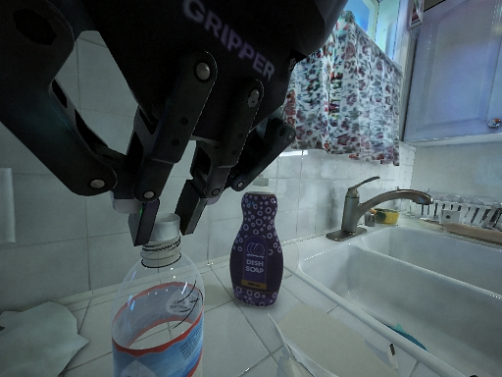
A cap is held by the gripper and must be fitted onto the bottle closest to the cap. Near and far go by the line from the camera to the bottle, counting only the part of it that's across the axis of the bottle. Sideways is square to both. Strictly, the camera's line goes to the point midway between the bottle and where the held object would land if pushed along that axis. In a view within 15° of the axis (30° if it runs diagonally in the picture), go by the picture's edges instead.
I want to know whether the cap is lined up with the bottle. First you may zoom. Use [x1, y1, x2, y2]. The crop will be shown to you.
[100, 190, 200, 290]
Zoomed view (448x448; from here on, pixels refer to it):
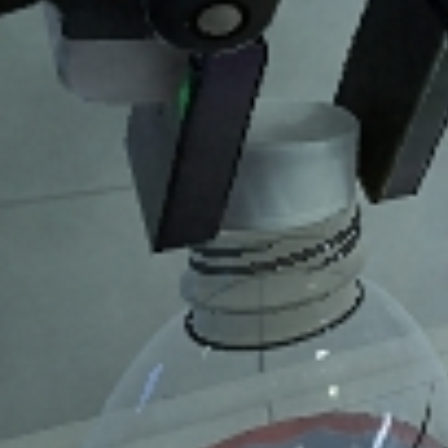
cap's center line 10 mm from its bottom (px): (272, 135)

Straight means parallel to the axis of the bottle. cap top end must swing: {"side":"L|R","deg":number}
{"side":"L","deg":4}

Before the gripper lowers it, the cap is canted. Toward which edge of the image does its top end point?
Right
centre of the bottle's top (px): (277, 205)
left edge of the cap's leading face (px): (171, 202)
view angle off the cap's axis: 67 degrees
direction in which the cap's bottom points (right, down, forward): [-0.13, 0.98, 0.11]

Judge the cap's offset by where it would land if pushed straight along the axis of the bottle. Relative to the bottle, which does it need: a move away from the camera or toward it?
away
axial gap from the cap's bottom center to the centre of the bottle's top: 3.0 mm
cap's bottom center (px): (268, 196)
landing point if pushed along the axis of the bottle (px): (268, 215)
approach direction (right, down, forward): [-0.05, 0.99, 0.10]
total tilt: 5 degrees
